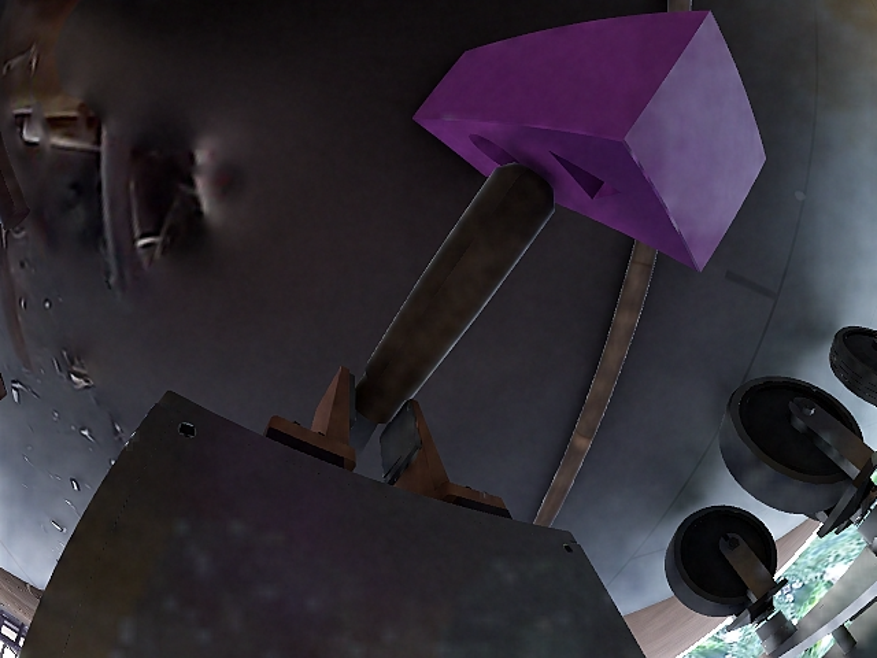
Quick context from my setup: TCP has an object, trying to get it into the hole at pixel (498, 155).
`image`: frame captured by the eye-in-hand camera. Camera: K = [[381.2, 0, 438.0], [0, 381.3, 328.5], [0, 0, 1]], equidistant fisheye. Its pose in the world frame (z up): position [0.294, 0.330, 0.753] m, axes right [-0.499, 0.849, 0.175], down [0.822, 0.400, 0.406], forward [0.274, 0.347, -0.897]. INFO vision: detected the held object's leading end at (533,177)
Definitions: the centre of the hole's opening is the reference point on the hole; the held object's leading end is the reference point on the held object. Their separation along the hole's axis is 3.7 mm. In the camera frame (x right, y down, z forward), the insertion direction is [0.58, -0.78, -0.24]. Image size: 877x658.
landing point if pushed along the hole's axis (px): (538,170)
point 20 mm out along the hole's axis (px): (472,190)
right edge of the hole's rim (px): (527,177)
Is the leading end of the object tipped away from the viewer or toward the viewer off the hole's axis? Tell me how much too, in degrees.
0°
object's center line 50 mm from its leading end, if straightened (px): (459,277)
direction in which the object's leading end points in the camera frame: [0.56, -0.79, -0.24]
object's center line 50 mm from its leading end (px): (461,278)
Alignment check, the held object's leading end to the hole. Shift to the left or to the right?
left
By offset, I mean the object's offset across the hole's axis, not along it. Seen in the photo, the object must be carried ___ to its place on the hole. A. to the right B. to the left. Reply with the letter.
B
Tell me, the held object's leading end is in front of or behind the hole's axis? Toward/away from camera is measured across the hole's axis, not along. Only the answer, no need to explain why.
in front
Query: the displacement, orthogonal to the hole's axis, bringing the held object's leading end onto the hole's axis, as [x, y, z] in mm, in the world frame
[-0.9, -10.0, -26.0]
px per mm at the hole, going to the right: 2.2
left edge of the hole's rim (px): (468,135)
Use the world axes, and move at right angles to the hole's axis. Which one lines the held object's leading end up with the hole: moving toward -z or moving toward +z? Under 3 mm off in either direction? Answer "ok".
-z
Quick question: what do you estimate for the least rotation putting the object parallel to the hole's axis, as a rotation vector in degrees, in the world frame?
[0, 0, -1]
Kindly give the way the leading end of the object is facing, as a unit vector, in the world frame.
[-1.00, 0.08, 0.00]
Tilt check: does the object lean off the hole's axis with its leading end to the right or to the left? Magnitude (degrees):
left, 1°
